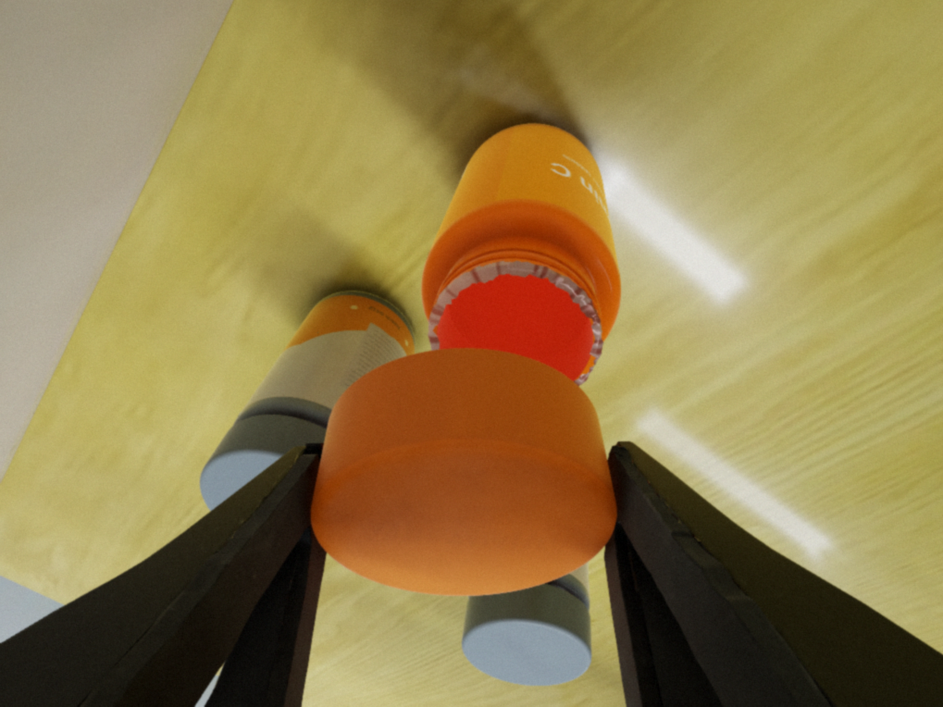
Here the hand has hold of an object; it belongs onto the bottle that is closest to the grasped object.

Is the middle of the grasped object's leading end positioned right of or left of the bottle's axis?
left
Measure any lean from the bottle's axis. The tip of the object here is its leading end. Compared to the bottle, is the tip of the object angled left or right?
Left.
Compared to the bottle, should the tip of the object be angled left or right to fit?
Right.
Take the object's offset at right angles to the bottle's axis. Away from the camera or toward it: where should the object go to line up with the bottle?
Toward it
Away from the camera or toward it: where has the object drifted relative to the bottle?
Away from it
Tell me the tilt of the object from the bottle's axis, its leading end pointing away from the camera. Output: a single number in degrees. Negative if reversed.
-7
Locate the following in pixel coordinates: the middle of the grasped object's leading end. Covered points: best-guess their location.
(464, 443)
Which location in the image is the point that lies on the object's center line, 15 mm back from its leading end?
(464, 516)
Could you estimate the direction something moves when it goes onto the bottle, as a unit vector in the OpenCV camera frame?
[0.13, -0.58, 0.80]
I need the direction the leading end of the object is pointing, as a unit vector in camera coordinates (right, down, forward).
[-0.02, -0.69, 0.72]
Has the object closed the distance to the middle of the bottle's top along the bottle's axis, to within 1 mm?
no
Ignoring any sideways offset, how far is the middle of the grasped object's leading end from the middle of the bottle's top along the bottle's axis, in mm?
32.0 mm
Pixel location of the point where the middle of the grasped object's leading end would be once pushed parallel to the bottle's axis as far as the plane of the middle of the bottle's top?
(483, 345)
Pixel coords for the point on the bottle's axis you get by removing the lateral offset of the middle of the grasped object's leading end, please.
(502, 441)
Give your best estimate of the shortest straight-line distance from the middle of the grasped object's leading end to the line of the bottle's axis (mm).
7.3 mm
